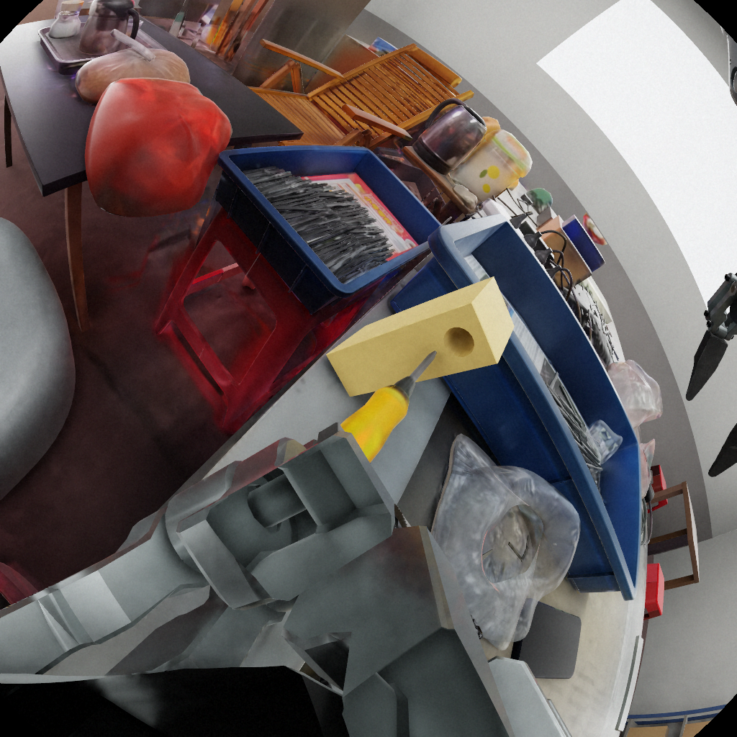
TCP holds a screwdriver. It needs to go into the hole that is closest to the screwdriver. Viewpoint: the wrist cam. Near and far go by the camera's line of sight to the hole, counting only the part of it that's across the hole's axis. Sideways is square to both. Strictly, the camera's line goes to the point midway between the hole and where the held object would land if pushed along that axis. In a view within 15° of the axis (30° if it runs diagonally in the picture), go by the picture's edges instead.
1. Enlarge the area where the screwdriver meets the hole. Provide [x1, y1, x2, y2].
[360, 300, 490, 430]
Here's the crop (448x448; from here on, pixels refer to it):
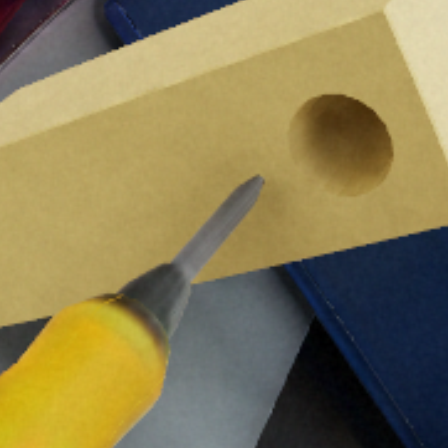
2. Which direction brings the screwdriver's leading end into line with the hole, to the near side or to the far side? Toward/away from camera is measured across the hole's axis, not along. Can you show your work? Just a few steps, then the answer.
Leading end at (258, 180), hole at (339, 146)
Gap along the axis ≈ 3.4 mm
Pushed straight in, it lands at (268, 168)
Its miss has a component of 63.0 px to the far side
Scale that way ≈ 6.3 px/mm
Offset = 63.0 / 6.3 = 10.0 mm
=> near side
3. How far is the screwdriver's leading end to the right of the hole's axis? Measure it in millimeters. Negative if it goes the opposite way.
-5.5
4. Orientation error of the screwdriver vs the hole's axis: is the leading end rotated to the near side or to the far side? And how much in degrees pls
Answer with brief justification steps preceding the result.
If it were straight, the screwdriver would be seen about 35° from end-on
It's seen about 36° from end-on
Its rear end leans 36 - 35 = 1° to the far side, so its leading end points to the near side
=> near side, 1 degree
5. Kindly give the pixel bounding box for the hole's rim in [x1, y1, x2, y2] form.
[287, 93, 393, 196]
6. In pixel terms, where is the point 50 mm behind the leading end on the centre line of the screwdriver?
(69, 400)
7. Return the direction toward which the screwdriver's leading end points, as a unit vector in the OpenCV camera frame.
[0.53, -0.48, 0.70]
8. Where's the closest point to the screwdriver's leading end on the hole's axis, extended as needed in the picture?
(331, 157)
